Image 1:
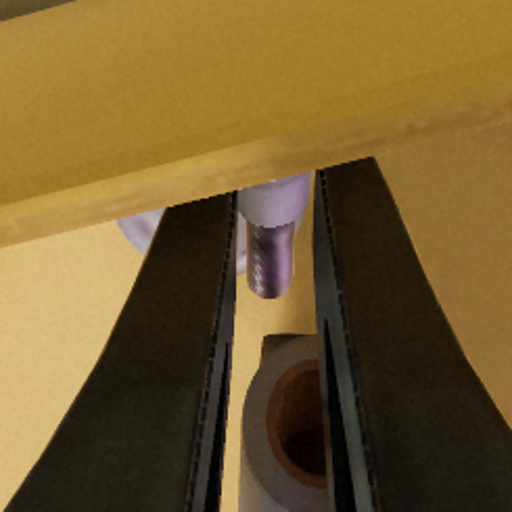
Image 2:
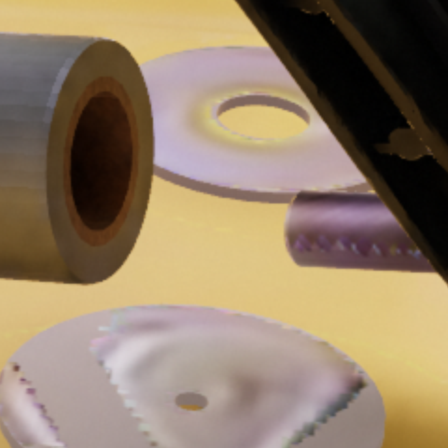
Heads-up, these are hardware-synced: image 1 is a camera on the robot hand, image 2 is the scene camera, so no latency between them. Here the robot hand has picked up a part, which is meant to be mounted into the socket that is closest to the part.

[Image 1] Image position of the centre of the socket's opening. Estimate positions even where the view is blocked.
[319, 419]

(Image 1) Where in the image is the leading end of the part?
[269, 277]

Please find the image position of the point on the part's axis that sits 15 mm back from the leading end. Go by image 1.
[271, 197]

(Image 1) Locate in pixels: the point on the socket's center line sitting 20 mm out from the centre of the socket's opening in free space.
[329, 316]

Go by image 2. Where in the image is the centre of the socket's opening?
[101, 161]

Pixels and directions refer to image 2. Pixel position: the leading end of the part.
[295, 227]

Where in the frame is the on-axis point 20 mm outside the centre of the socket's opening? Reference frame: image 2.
[337, 175]

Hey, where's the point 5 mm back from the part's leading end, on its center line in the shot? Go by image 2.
[354, 230]

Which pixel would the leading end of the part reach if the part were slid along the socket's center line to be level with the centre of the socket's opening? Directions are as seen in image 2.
[155, 218]

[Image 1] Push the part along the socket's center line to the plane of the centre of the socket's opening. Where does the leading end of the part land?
[266, 337]

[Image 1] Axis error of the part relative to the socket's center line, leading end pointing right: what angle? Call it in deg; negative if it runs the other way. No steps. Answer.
+1.4

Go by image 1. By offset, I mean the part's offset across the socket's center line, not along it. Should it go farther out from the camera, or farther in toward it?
Farther in toward the camera, 8.5 mm.

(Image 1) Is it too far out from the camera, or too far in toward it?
Too far out from the camera, 8.5 mm.

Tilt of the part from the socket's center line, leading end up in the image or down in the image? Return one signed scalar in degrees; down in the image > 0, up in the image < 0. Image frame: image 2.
+1.0
